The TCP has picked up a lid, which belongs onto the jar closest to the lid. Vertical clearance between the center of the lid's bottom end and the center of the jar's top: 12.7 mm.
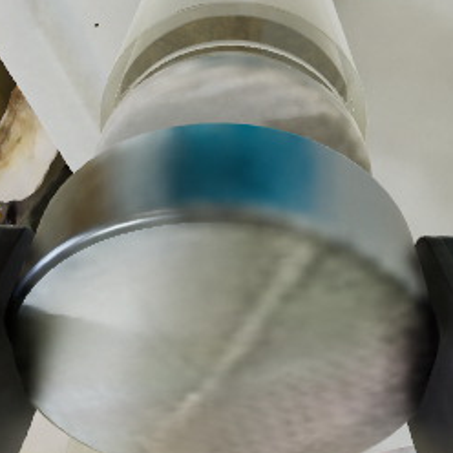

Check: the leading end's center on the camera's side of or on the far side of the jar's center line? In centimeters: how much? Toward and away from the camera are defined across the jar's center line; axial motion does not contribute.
far side, 0.2 cm

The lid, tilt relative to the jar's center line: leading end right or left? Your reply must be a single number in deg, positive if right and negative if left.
0

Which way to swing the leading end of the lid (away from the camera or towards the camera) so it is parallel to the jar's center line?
away

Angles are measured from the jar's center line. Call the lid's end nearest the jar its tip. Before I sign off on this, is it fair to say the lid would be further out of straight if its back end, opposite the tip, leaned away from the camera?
Yes
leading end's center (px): (223, 278)
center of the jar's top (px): (229, 205)
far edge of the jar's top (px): (224, 308)
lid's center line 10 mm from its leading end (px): (219, 345)
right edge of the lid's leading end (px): (409, 287)
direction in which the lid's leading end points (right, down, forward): [0.05, -0.63, 0.77]
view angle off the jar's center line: 36°
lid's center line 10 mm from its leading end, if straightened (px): (220, 341)
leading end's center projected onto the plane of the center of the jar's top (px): (226, 215)
